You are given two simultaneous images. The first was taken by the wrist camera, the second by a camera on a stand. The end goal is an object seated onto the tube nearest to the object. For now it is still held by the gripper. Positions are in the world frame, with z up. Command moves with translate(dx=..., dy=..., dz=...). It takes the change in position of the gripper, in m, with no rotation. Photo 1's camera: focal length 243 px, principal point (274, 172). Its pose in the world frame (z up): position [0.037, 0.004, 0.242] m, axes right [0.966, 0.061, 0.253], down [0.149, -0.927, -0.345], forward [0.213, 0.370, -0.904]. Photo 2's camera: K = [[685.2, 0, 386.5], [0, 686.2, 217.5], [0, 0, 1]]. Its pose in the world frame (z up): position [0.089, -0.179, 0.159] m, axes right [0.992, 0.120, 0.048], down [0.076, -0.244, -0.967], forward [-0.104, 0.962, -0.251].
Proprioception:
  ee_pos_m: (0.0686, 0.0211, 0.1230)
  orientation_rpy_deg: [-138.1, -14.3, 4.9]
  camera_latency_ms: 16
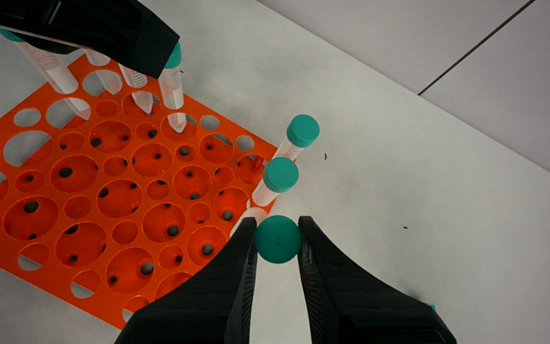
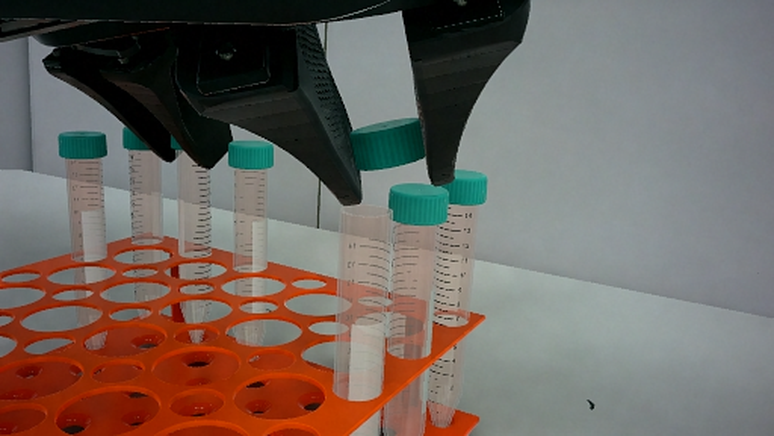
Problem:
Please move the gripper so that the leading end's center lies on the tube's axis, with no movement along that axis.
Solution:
translate(dx=-0.0084, dy=0.0109, dz=0.0000)
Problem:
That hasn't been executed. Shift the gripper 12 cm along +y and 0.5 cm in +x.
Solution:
translate(dx=0.0050, dy=0.1200, dz=0.0000)
